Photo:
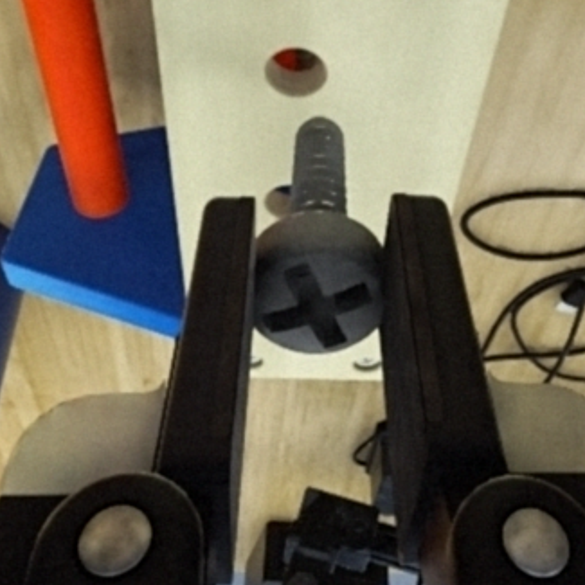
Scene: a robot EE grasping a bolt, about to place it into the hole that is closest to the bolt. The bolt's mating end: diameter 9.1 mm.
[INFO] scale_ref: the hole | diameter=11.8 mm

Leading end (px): [319, 127]
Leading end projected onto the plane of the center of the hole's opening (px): [321, 68]
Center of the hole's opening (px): [296, 73]
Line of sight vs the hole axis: 38°
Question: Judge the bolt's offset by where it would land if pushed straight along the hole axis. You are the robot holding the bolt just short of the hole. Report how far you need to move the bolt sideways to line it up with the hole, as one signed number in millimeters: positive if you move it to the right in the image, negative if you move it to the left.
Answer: -5.2 mm
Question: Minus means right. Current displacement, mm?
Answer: -5.2 mm
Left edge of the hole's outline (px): [266, 71]
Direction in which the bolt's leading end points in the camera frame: [-0.05, -0.49, 0.87]
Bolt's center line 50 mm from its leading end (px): [316, 308]
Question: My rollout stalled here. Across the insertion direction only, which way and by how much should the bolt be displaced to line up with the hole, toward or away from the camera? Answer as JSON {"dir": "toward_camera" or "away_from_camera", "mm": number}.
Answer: {"dir": "away_from_camera", "mm": 1.7}
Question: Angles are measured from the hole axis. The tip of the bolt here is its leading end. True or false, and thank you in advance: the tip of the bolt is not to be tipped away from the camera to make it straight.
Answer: True
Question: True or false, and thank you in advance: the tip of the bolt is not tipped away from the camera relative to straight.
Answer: False
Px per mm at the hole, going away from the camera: 3.8
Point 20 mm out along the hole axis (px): [292, 137]
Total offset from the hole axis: 5.5 mm
